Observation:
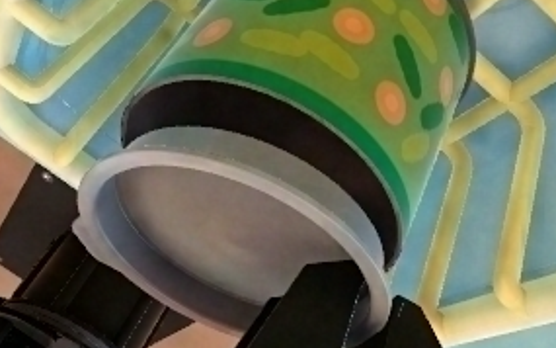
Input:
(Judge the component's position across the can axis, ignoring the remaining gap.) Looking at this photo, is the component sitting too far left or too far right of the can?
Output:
It's sitting too far right.

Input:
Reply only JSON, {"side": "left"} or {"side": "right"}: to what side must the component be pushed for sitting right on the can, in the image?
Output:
{"side": "left"}

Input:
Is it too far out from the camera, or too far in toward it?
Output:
Too far out from the camera, 4 mm.

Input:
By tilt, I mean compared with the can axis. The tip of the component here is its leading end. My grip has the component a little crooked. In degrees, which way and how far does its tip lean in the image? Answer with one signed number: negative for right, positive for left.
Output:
4°

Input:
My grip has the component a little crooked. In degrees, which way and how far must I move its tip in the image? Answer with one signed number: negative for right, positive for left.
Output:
-4°

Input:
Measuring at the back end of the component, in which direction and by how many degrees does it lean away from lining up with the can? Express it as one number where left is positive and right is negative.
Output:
-4°
